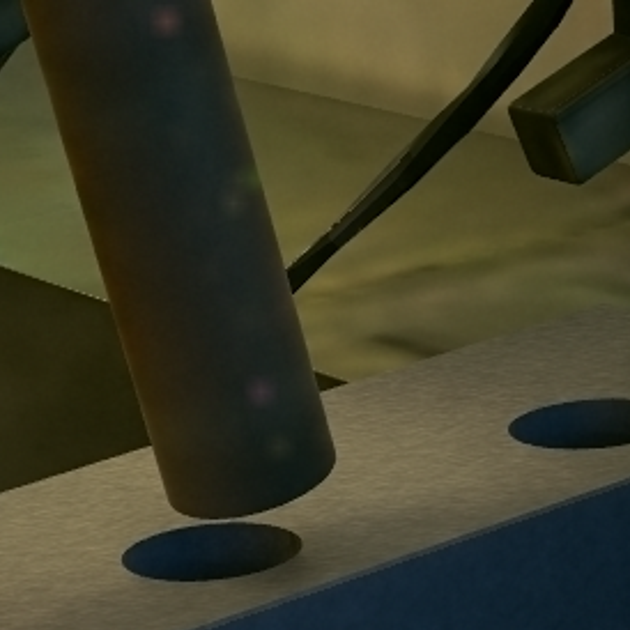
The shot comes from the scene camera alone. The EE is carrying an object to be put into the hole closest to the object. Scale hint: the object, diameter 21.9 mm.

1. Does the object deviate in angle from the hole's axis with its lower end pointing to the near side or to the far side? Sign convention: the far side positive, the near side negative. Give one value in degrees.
8
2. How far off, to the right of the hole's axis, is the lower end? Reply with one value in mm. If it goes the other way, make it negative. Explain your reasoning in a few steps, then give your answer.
Lower end at (252, 477), hole at (211, 551)
Gap along the axis ≈ 10.8 mm
Pushed straight in, it lands at (259, 558)
Its miss has a component of 47.0 px right
Scale that way ≈ 7.88 px/mm
Offset = 47.0 / 7.88 = 6.0 mm
So: 6.0
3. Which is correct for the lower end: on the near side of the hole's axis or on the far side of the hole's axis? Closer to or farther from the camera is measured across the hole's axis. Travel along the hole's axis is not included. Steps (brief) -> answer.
Lower end at (252, 477), hole at (211, 551)
Gap along the axis ≈ 10.8 mm
Pushed straight in, it lands at (259, 558)
Its miss has a component of 11.7 px to the near side
Scale that way ≈ 2.45 px/mm
Offset = 11.7 / 2.45 = 4.8 mm
So: Near side
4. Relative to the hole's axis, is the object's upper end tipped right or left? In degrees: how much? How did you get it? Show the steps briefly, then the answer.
Lower end at (252, 477)
50 mm back along its center line: (149, 117)
If it were straight, that would be at (214, 89)
The difference has a component of 67.9 px left
At about 8.21 px/mm, that's 67.9 / 8.21 = 8.3 mm
Its upper end leans asin(8.3 / 50) = 10° that way, so its lower end points right
So: 10 degrees left
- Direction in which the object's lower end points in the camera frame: [0.27, 0.88, 0.40]
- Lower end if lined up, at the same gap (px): (203, 470)
